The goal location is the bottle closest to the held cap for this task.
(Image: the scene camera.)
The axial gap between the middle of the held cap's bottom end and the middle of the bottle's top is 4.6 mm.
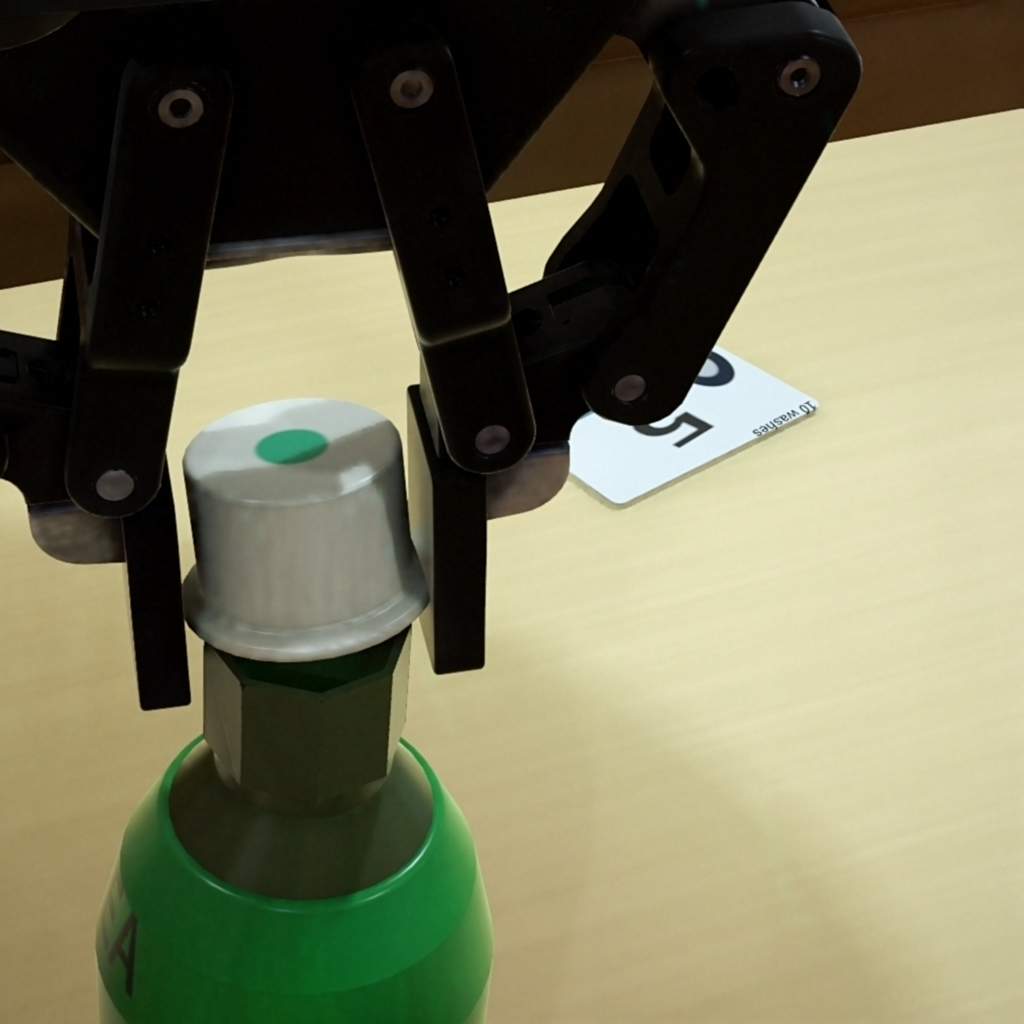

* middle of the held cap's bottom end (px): (308,593)
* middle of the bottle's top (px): (309,628)
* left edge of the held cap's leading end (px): (179,604)
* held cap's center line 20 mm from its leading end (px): (293,468)
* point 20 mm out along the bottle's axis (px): (313,517)
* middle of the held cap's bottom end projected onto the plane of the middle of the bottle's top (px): (307,618)

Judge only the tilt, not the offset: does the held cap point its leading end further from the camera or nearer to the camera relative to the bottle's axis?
nearer

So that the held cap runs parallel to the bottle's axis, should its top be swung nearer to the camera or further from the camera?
nearer

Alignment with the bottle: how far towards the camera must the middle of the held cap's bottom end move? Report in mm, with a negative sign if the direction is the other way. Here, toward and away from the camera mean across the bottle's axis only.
2.2

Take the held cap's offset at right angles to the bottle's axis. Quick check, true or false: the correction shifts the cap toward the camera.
True

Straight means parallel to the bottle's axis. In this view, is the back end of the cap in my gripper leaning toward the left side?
Yes

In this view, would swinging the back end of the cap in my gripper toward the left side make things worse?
Yes
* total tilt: 12°
